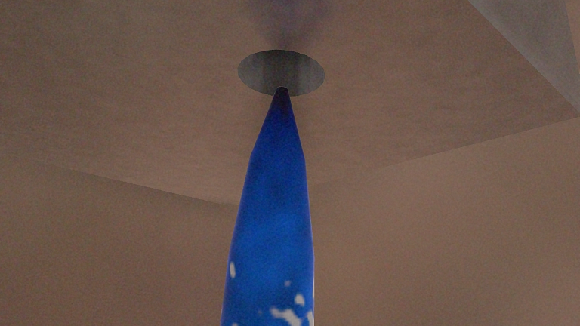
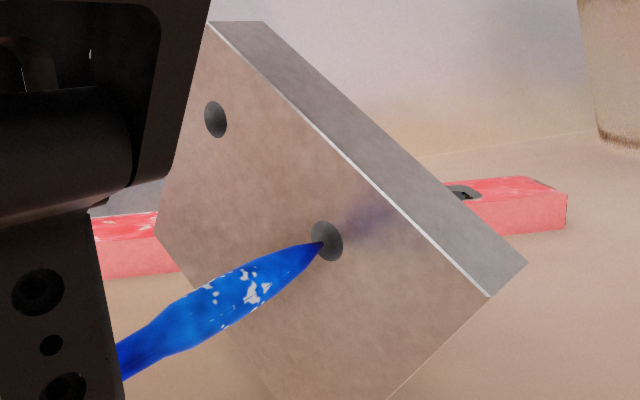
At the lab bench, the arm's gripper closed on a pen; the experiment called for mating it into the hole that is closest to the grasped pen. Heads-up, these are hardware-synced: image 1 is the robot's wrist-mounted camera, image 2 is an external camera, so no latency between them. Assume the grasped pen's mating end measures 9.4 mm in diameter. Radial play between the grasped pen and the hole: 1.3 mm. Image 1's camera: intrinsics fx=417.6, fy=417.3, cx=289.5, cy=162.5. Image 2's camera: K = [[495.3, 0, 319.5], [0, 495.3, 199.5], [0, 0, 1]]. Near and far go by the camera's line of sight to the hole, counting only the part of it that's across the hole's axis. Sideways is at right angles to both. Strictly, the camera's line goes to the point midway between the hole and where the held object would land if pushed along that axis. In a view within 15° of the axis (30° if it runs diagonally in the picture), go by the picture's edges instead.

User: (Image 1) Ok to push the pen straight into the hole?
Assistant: Not yet. Tilt the pen's tail end 3.9 degrees towards the camera, pivoting on its leading end. Then push it straight in.
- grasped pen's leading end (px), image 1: (282, 88)
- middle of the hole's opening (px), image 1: (281, 75)
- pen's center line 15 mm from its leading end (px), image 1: (274, 197)
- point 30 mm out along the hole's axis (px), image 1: (265, 306)
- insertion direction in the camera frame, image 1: [0.05, -0.94, 0.33]
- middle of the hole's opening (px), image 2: (326, 241)
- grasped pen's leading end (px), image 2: (322, 243)
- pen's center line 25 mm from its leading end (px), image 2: (254, 283)
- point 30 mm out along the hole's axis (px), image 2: (242, 281)
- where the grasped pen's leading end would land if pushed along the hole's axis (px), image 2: (327, 241)
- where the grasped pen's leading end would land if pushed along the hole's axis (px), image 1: (283, 75)
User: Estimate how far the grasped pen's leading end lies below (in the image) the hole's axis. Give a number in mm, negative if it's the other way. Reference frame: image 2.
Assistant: 0
